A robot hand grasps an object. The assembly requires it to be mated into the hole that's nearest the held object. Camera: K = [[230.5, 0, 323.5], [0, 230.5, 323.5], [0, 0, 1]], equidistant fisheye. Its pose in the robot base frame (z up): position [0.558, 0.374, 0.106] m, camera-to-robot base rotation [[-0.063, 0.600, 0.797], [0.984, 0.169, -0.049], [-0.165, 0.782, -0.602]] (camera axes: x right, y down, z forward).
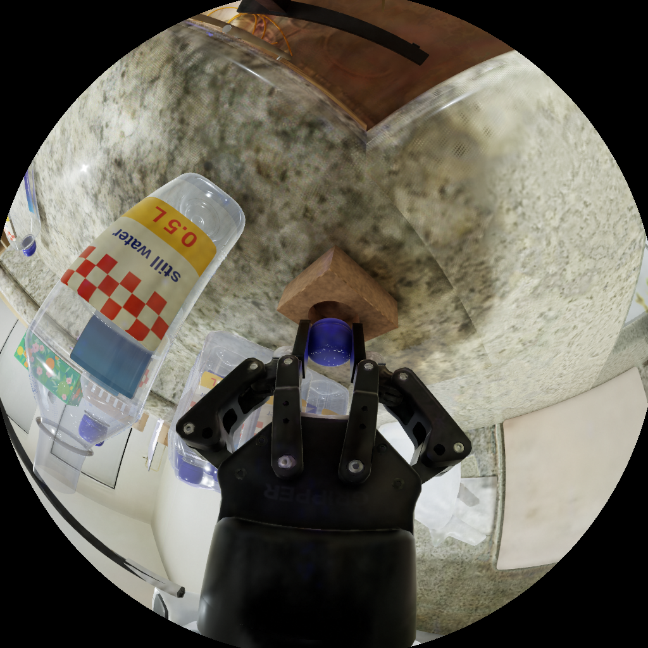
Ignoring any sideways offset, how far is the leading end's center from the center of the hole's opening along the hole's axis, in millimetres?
4.8 mm
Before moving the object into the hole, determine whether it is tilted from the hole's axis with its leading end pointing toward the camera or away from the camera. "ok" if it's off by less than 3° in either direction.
ok
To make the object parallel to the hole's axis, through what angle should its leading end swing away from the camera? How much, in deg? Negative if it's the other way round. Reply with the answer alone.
-1
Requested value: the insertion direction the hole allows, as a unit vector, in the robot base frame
[0.00, 0.00, -1.00]
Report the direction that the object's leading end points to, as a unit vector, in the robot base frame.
[0.02, -0.09, -1.00]
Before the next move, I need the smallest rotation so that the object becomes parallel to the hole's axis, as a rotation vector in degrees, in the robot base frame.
[5, 1, 0]
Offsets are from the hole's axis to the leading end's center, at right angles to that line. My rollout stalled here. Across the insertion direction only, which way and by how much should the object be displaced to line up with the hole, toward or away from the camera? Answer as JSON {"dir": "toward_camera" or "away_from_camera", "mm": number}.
{"dir": "toward_camera", "mm": 6.8}
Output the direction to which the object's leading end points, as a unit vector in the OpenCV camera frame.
[0.07, -0.78, 0.62]
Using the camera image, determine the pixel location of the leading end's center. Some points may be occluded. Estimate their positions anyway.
(331, 330)
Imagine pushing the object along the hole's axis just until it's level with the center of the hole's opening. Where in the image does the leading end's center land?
(332, 324)
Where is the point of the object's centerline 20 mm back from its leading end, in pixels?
(329, 354)
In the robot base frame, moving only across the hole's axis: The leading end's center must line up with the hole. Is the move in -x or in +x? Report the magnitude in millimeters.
-x, 6.7 mm
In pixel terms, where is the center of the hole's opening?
(333, 319)
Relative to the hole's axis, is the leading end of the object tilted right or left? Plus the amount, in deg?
left, 5°
